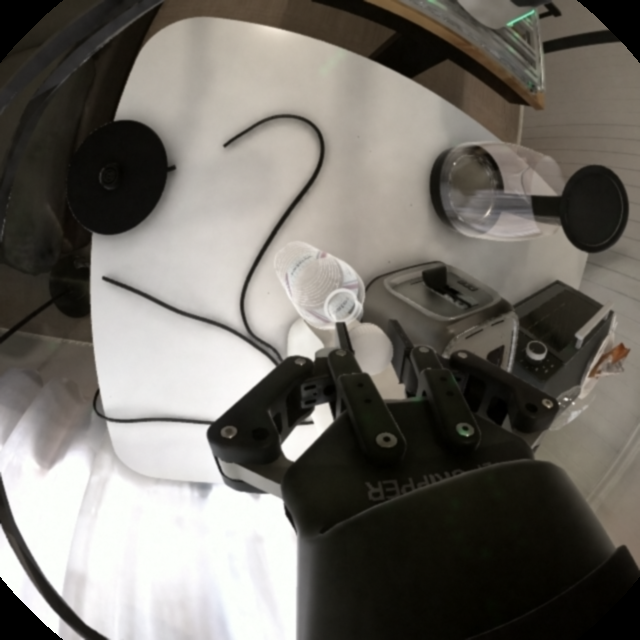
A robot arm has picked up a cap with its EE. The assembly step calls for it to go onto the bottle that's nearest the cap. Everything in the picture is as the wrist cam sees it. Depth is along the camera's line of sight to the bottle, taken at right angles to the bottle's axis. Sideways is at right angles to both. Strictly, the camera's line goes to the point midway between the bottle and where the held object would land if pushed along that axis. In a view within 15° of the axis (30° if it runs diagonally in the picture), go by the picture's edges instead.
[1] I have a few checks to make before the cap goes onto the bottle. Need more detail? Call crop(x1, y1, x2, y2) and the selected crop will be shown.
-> crop(300, 280, 400, 380)
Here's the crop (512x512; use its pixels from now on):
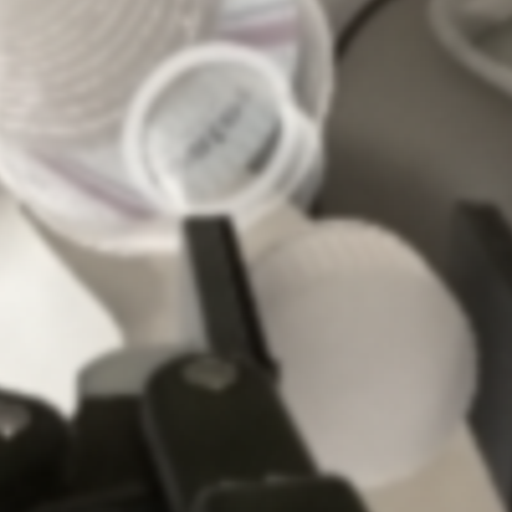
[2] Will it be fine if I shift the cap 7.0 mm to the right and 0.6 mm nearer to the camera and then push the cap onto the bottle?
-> Not yet. Tilt the cap's rear end 4° to the right and 17° further from the camera, pivoting on its leading end. Then make that move, and slide it straight on.
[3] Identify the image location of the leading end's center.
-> (332, 330)
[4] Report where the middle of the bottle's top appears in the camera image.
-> (253, 173)
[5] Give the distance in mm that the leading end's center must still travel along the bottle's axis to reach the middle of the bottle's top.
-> 38.3 mm
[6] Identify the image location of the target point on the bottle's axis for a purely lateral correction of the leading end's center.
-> (370, 286)
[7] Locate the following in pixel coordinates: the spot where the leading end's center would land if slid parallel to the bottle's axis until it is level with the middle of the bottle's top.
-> (221, 210)
